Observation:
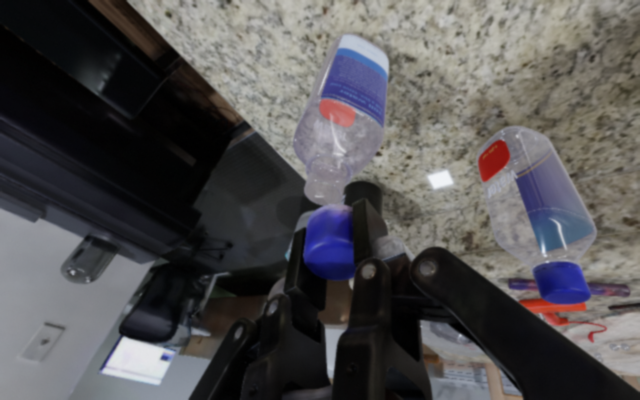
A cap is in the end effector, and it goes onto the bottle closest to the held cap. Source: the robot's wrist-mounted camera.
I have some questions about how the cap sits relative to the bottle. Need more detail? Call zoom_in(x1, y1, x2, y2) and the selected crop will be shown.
zoom_in(260, 120, 470, 330)
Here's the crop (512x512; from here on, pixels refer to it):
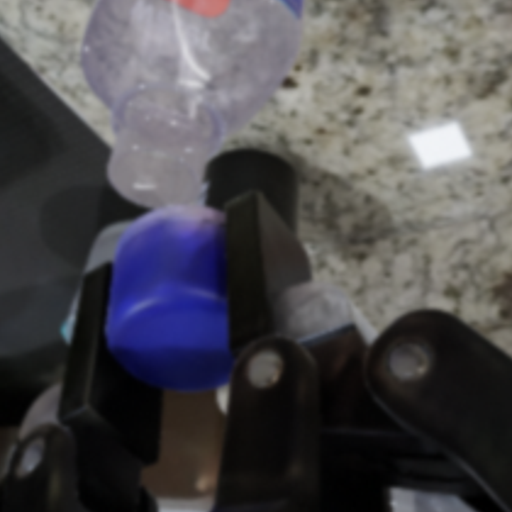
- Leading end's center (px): [187, 260]
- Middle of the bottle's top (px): [154, 179]
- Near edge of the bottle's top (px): [159, 147]
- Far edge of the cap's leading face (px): [176, 308]
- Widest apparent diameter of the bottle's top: 97 px
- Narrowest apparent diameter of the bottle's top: 61 px
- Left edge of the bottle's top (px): [106, 169]
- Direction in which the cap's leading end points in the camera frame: [0.07, -0.61, 0.79]
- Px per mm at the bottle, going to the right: 3.8
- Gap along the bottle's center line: 32 mm
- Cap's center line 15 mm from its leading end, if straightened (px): [175, 323]
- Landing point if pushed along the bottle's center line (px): [207, 150]
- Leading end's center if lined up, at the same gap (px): [128, 284]
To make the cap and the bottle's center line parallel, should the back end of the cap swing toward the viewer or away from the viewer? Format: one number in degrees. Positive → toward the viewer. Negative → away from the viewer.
-14
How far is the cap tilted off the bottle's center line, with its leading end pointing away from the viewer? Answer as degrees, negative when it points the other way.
14
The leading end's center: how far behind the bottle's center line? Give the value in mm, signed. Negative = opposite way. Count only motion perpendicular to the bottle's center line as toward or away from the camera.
-15
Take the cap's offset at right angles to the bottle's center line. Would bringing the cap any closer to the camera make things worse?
Yes
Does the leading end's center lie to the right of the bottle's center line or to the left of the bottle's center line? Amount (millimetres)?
12 mm right
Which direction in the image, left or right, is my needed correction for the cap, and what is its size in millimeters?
Left, 12 mm
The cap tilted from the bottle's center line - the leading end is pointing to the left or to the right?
Left
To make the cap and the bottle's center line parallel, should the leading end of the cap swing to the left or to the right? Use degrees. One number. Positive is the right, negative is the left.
6
